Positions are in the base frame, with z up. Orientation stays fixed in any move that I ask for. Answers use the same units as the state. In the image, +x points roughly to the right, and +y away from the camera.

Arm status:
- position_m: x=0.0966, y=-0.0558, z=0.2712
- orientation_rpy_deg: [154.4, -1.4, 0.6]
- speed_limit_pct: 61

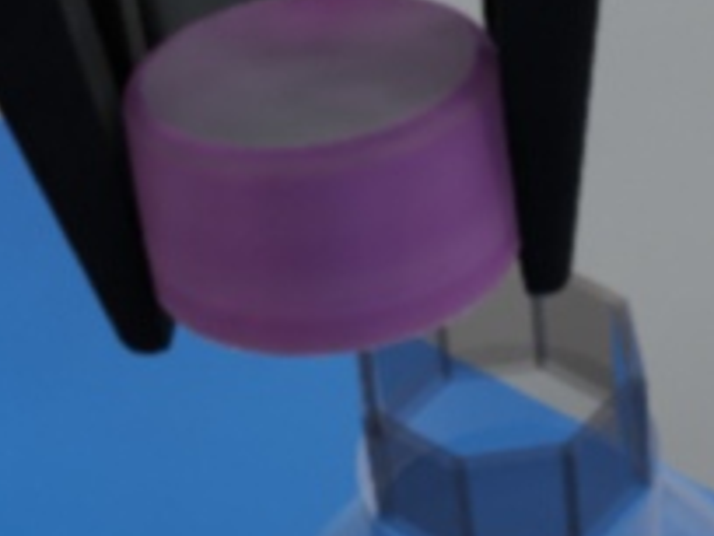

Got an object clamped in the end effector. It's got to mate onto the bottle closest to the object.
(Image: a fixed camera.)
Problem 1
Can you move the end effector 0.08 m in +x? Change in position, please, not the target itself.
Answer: x=0.0800, y=0.0000, z=0.0000

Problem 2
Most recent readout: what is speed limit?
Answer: 61%
